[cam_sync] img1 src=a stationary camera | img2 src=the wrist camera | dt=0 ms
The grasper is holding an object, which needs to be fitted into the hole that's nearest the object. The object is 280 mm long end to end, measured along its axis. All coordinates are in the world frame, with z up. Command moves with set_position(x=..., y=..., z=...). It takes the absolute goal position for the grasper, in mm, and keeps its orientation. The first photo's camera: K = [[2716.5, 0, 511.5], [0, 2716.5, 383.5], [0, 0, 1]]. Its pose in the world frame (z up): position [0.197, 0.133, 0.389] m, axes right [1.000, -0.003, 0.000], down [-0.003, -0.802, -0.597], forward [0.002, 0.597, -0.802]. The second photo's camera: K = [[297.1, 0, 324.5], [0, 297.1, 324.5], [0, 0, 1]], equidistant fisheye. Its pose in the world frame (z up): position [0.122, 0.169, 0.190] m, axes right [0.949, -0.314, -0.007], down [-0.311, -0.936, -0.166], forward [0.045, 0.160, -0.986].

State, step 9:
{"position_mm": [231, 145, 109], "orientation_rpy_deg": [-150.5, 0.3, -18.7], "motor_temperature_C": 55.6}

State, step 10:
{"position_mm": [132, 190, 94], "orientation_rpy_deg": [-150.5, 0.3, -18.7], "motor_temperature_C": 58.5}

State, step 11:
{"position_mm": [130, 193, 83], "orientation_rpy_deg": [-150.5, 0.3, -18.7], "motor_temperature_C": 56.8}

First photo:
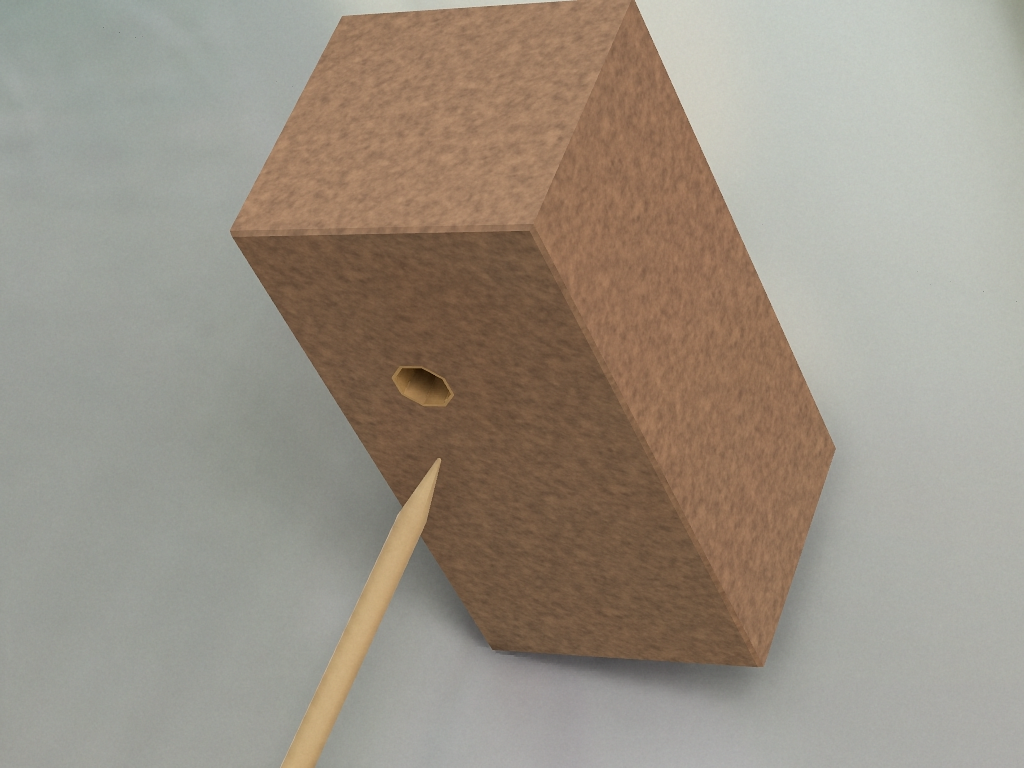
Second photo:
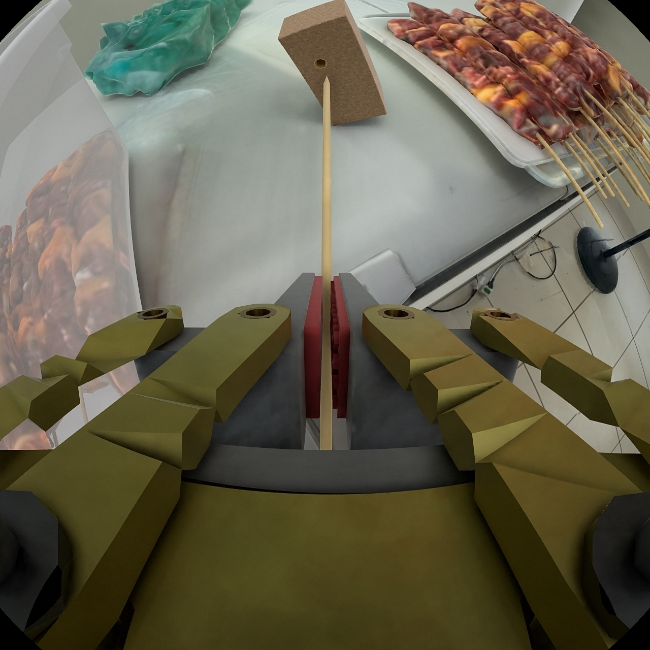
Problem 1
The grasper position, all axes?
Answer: [130, 193, 83]
